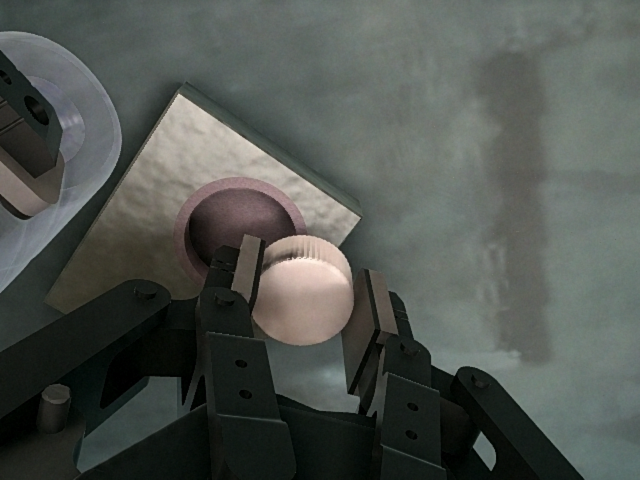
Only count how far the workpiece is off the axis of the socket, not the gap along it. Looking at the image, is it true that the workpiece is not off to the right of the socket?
No
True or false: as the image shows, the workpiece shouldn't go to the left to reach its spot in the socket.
False
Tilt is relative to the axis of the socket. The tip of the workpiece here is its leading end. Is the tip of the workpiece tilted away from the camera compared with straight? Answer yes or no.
no
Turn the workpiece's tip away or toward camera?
away
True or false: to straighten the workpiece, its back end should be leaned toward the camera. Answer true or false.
true
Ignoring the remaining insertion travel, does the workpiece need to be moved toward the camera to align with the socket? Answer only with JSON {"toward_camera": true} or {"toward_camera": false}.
{"toward_camera": true}
